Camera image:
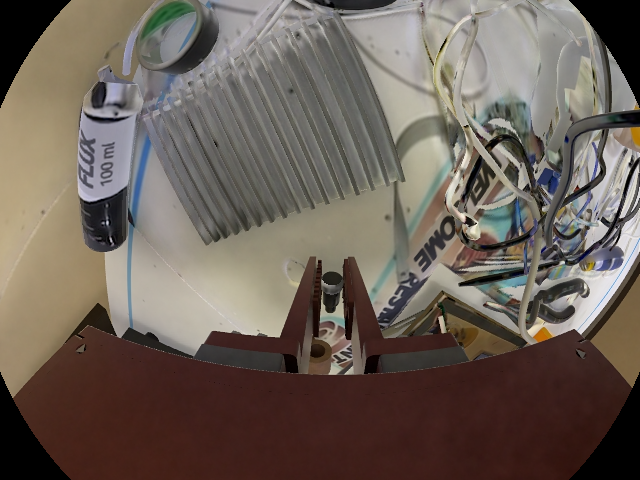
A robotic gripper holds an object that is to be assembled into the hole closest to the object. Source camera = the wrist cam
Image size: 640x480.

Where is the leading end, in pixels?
(330, 309)

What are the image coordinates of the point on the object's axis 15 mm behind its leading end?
(331, 293)

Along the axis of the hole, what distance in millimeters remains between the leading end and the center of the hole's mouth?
34.1 mm

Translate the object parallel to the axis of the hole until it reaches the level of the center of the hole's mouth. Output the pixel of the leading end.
(328, 342)

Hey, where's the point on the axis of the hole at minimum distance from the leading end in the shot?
(316, 317)

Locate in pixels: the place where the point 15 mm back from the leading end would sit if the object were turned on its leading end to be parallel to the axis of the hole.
(331, 290)

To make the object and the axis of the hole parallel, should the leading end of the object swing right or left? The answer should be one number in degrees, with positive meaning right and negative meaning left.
0

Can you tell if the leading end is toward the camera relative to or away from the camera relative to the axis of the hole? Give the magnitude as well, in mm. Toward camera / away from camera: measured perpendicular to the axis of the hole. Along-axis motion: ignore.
7.4 mm away

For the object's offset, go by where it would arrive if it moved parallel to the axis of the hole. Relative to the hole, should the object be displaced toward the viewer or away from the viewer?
Toward the viewer

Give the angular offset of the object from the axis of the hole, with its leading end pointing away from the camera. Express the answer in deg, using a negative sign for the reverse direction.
10

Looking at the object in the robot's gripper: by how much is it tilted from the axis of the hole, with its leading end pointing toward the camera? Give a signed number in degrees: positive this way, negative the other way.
-10
